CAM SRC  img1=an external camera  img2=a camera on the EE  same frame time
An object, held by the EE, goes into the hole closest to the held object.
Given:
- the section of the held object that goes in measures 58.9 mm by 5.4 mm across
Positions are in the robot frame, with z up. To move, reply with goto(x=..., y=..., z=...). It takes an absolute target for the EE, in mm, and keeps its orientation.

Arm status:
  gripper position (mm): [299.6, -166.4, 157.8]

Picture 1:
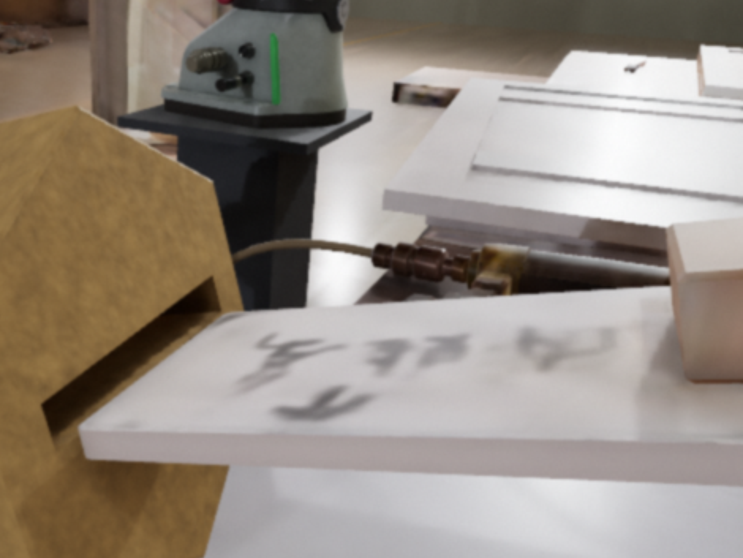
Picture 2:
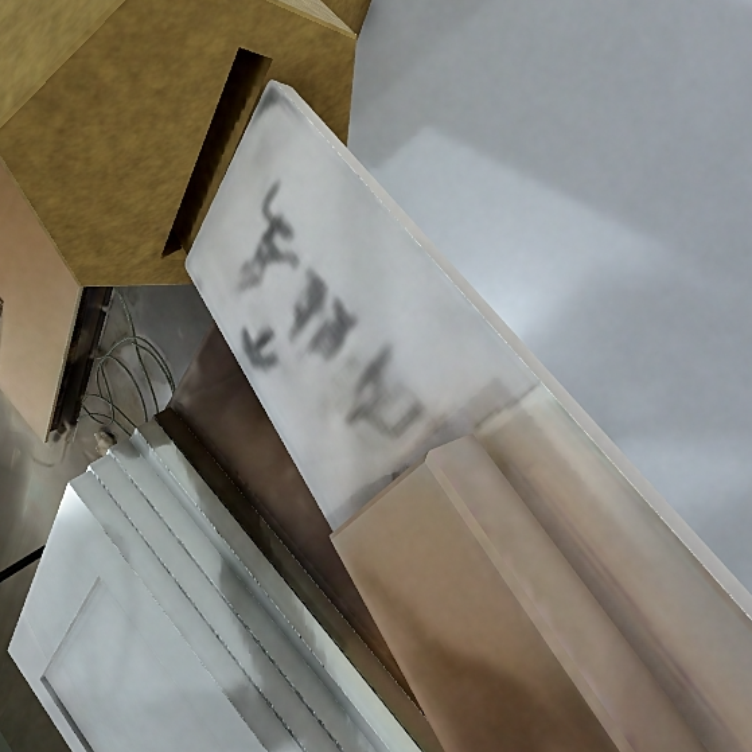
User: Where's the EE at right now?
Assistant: [299.6, -166.4, 157.8]
